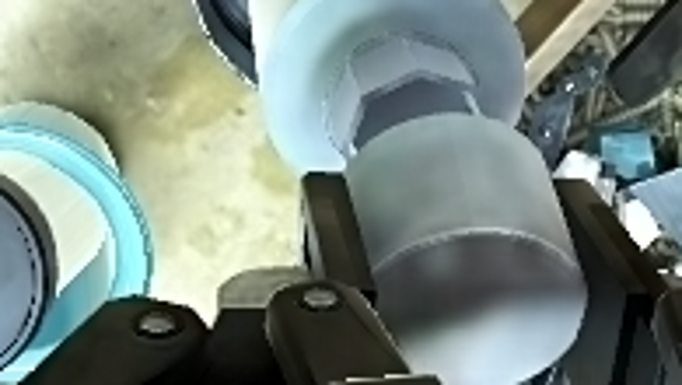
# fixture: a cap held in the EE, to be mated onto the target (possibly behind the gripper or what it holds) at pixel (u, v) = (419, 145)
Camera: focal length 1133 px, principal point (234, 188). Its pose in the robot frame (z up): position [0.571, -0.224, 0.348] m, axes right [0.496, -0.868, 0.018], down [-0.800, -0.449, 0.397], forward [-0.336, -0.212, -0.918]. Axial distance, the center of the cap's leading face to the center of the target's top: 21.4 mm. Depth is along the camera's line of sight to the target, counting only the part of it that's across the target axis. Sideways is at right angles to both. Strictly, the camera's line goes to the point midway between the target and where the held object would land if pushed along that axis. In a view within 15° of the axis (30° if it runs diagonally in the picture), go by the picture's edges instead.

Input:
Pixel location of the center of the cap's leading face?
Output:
(440, 198)

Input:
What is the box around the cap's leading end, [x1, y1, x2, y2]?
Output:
[334, 111, 548, 274]

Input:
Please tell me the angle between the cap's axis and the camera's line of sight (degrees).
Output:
42 degrees

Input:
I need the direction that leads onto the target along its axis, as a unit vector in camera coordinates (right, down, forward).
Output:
[-0.02, -0.40, 0.92]

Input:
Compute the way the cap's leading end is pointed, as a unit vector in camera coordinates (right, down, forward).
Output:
[0.00, -0.64, 0.77]

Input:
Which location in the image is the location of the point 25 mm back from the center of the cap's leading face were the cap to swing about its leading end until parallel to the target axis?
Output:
(475, 275)

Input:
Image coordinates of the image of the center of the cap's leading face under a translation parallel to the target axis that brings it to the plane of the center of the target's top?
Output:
(417, 146)

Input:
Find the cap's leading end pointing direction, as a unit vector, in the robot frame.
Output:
[0.25, 0.13, -0.96]

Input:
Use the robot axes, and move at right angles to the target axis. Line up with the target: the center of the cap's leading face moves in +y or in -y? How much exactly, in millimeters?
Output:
-y, 0.3 mm

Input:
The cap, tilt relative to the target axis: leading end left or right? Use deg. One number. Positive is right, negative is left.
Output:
8

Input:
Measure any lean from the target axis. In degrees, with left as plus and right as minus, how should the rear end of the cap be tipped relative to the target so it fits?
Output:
-8°

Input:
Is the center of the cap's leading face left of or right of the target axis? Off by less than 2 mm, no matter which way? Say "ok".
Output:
ok

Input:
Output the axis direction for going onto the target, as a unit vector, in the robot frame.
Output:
[0.00, 0.00, -1.00]

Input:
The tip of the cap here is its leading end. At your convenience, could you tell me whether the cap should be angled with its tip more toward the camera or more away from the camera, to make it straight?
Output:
Away

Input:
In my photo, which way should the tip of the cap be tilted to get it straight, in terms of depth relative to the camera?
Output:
Away from the camera

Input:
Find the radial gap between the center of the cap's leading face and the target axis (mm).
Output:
0.5 mm
